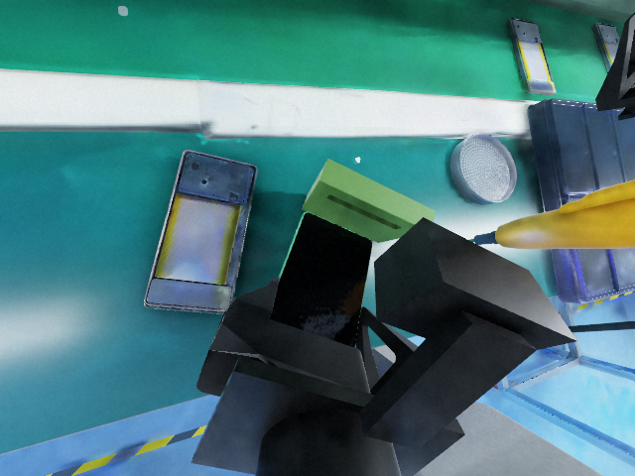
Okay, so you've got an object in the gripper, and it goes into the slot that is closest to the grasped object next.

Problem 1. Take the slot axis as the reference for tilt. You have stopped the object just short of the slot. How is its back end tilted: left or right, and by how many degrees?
Right, 4°
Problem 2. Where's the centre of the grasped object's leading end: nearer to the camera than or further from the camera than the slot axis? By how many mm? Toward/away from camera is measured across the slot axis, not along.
Hard to tell from this view: probably between 2 mm further and 14 mm further. I'd look again from closer, or from another side.
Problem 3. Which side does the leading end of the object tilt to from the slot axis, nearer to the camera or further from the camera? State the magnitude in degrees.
Further, 15°
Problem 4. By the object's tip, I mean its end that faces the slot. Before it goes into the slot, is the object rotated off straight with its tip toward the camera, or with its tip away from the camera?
It's rotated with its tip away from the camera.
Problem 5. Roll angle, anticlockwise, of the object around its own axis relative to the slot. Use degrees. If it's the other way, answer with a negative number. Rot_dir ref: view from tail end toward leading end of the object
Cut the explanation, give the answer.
-1
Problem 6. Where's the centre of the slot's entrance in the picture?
(364, 213)
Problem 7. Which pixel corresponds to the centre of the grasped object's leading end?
(338, 226)
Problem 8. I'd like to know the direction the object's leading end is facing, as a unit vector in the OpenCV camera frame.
[0.27, -0.85, 0.46]
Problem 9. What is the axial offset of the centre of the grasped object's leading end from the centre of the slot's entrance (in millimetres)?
21 mm
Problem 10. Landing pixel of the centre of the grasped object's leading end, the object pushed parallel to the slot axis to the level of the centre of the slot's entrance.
(345, 208)
